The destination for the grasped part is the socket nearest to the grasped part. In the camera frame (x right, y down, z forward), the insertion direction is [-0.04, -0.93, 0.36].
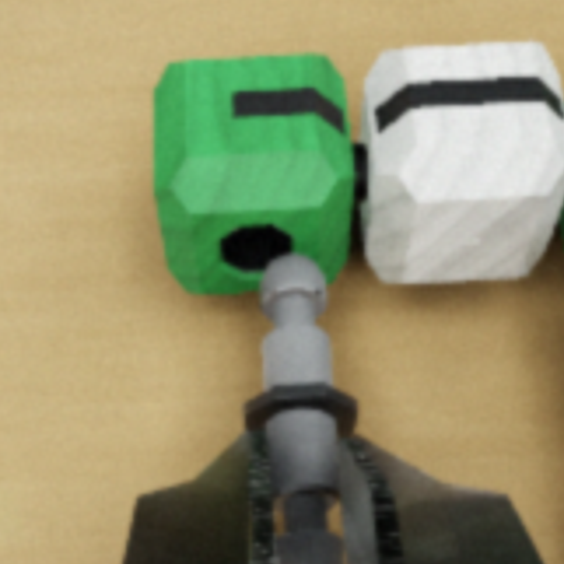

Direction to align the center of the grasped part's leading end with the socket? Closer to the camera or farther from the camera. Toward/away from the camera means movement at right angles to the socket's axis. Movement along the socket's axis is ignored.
Closer
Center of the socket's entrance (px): x=256, y=252
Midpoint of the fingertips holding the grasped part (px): x=297, y=457
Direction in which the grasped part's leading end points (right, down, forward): [-0.03, -0.93, 0.38]
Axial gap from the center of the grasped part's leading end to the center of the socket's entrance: 1 mm
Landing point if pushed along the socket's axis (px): x=291, y=261
